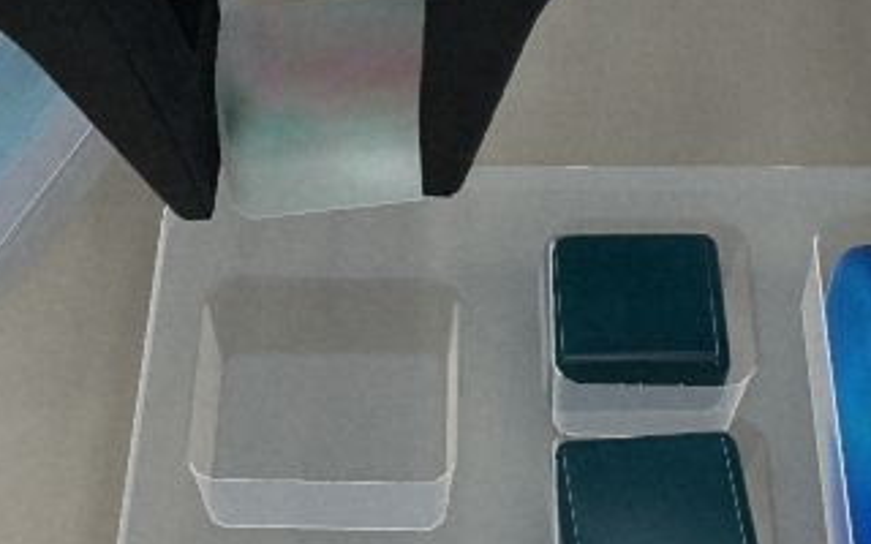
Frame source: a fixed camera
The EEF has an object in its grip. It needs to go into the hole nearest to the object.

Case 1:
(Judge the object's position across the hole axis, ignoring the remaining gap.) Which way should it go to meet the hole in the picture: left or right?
Left
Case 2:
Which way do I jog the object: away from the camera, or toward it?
toward
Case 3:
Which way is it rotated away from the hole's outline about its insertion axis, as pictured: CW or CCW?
CCW
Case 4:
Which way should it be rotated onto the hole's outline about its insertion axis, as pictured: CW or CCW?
CW
